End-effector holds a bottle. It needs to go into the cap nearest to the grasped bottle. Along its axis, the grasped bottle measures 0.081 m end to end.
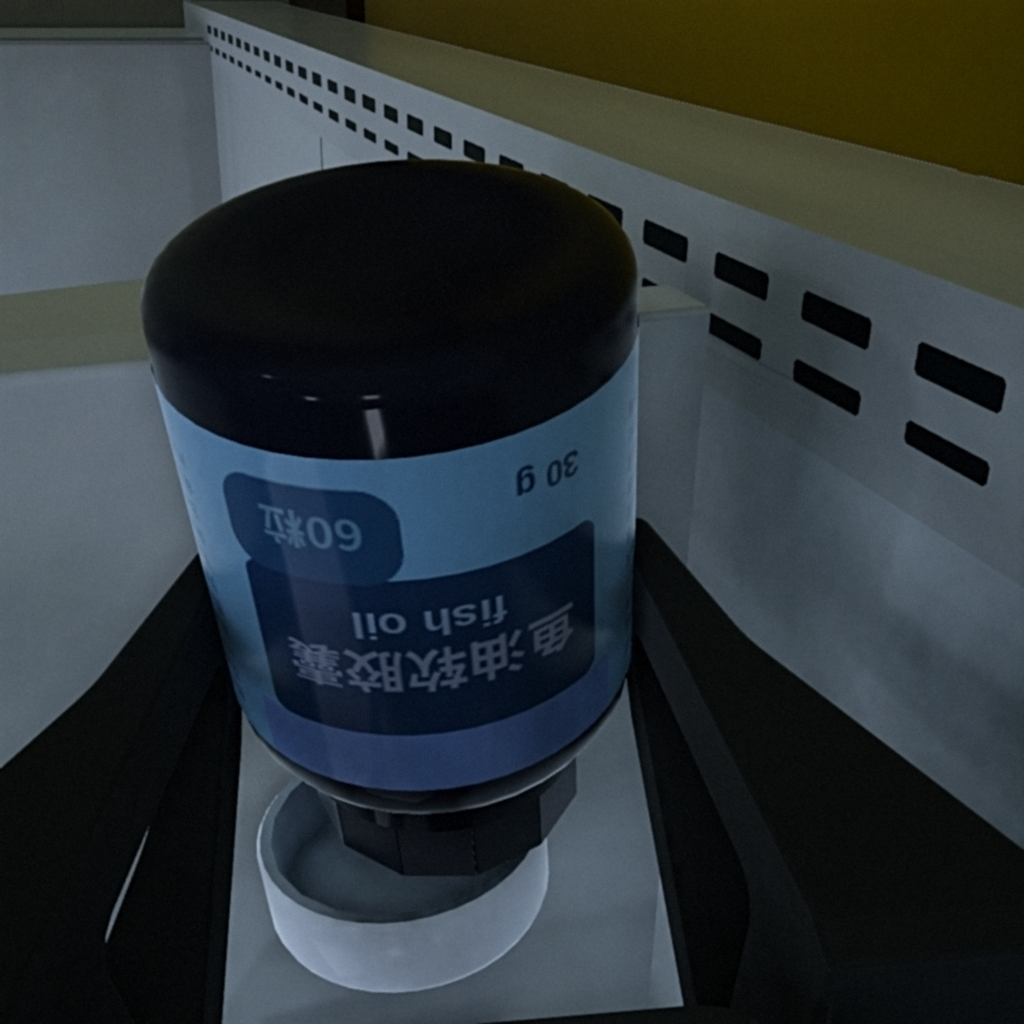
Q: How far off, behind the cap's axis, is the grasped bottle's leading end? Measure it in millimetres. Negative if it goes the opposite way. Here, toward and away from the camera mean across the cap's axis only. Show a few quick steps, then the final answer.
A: Leading end at (449, 769), cap at (401, 818)
Gap along the axis ≈ 10.7 mm
Pushed straight in, it lands at (456, 827)
Its miss has a component of 18.1 px toward the viewer
Scale that way ≈ 4.51 px/mm
Offset = 18.1 / 4.51 = 4.0 mm
=> -4.0
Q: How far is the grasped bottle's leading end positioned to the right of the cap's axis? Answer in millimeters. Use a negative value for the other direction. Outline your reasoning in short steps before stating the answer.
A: Leading end at (449, 769), cap at (401, 818)
Gap along the axis ≈ 10.7 mm
Pushed straight in, it lands at (456, 827)
Its miss has a component of 53.6 px to the right
Scale that way ≈ 6.79 px/mm
Offset = 53.6 / 6.79 = 7.9 mm
=> 7.9
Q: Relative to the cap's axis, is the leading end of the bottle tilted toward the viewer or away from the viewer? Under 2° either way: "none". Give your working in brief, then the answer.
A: If it were straight, the bottle would be seen about 52° from end-on
It's seen about 41° from end-on
Its rear end leans 52 - 41 = 11° toward the viewer, so its leading end points away from the viewer
=> Away
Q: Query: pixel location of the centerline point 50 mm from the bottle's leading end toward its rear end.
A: (416, 487)
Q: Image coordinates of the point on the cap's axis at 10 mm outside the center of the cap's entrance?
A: (393, 764)
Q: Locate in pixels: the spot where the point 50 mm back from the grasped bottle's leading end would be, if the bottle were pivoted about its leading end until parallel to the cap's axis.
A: (410, 450)
